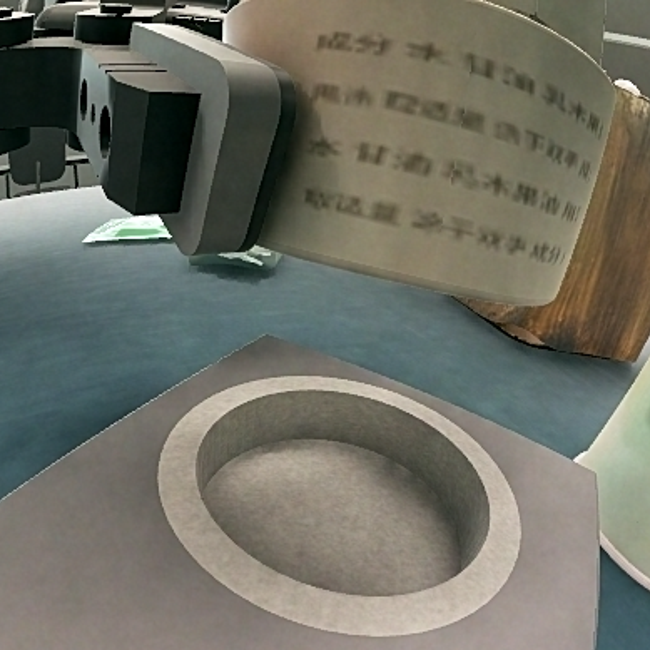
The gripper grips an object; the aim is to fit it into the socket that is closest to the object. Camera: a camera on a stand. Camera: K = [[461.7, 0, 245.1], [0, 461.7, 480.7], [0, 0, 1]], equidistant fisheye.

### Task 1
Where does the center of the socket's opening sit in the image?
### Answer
(349, 468)
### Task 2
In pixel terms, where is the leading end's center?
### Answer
(391, 245)
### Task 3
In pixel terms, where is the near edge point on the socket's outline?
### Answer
(316, 587)
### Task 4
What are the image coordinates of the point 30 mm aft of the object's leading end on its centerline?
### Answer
(421, 49)
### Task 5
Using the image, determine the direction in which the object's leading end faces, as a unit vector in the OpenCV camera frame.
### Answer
[-0.07, 0.75, 0.66]
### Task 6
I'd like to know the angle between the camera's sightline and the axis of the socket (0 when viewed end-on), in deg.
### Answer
52°
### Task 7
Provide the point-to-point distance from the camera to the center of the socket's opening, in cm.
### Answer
8.2 cm
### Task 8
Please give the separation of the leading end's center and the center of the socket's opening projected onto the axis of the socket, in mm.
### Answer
38 mm
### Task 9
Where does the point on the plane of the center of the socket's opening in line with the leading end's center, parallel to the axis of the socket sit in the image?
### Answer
(345, 451)
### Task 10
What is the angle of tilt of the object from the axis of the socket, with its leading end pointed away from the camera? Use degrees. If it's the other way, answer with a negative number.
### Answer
-1
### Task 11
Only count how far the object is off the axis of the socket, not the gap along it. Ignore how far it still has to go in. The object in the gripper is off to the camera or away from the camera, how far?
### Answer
Away from the camera, 5 mm.
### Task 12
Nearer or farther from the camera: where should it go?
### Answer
nearer
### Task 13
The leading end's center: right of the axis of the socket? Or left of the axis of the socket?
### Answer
left
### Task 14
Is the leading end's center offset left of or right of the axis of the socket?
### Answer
left
